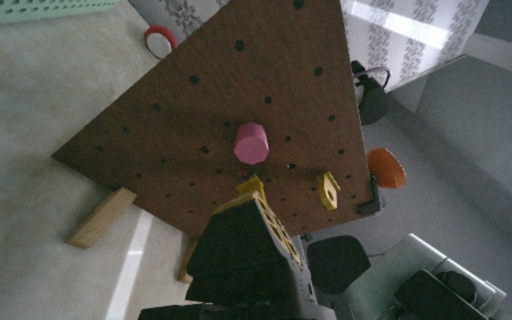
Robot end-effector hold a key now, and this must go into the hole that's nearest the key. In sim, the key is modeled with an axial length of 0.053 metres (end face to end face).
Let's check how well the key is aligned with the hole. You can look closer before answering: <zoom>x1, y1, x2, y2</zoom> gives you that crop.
<zoom>190, 130, 290, 230</zoom>
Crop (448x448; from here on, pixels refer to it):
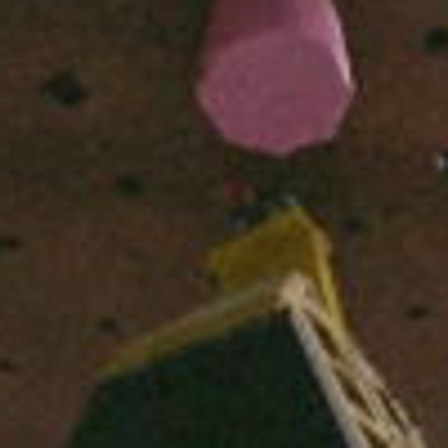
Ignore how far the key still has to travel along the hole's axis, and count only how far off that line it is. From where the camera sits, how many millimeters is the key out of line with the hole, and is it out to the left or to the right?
4 mm, to the right
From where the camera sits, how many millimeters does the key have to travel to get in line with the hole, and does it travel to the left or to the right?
4 mm, to the left
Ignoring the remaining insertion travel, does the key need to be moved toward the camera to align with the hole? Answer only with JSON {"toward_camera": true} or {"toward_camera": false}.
{"toward_camera": false}
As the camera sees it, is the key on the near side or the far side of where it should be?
the near side
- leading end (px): (261, 204)
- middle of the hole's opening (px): (244, 206)
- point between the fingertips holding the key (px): (276, 296)
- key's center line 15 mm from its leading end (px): (268, 248)
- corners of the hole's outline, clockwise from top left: (209, 189), (240, 176), (278, 222), (249, 234)
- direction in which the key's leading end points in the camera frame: [-0.14, -0.58, 0.80]
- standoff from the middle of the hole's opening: 2 mm
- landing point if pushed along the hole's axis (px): (261, 198)
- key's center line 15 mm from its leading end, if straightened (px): (259, 250)
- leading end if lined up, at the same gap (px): (244, 212)
